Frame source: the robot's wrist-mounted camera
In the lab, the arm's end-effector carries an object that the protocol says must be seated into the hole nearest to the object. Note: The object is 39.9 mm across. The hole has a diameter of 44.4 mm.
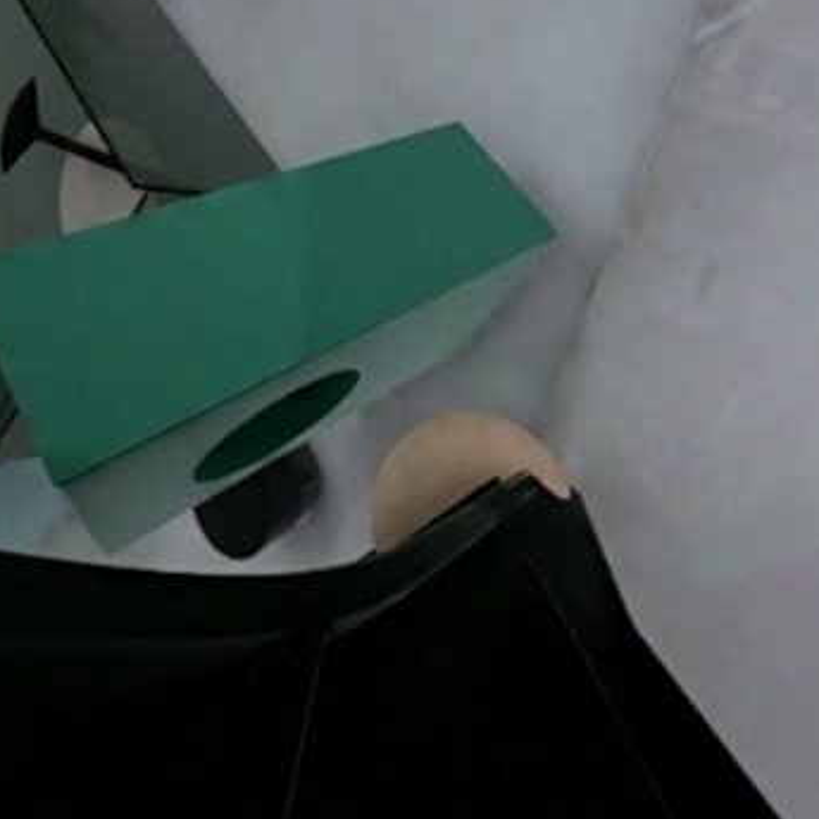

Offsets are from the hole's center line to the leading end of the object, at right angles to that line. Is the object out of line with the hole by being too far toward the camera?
Yes
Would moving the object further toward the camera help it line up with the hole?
No
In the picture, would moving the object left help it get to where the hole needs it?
Yes
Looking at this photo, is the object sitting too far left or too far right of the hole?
It's sitting too far right.
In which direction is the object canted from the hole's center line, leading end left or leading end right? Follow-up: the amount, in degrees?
2° right
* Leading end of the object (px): x=415, y=428
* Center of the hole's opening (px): x=281, y=426
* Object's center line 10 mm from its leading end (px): x=442, y=470
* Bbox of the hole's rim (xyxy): [191, 369, 360, 482]
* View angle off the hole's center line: 77°
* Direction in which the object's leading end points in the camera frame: [-0.54, -0.78, 0.30]
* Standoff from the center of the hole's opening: 20 mm
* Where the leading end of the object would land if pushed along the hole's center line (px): x=363, y=352
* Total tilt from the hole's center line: 2°
